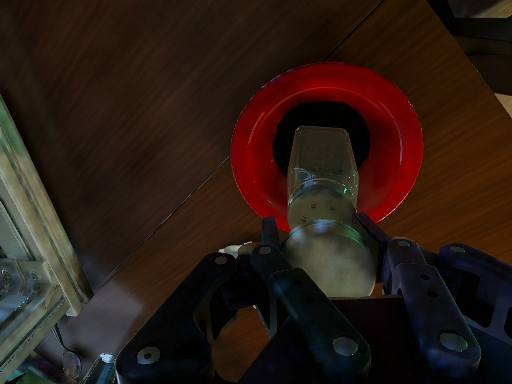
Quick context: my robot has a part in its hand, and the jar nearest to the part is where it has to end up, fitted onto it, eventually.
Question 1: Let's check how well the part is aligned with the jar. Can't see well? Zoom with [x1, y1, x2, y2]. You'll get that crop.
[240, 150, 420, 330]
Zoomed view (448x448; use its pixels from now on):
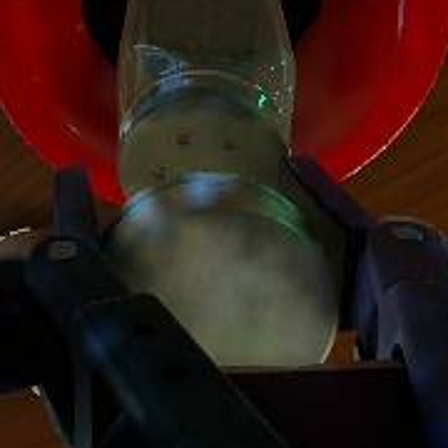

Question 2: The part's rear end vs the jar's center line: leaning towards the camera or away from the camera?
Towards

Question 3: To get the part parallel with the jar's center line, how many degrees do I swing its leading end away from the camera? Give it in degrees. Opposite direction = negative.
-9
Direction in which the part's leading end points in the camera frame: [0.00, -0.32, 0.95]
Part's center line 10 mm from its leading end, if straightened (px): [210, 318]
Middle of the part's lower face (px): [208, 280]
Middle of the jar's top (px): [203, 176]

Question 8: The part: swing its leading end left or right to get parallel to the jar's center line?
Right
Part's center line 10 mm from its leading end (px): [220, 310]
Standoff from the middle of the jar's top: 36.0 mm
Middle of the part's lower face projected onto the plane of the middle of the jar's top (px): [202, 176]
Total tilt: 14 deg
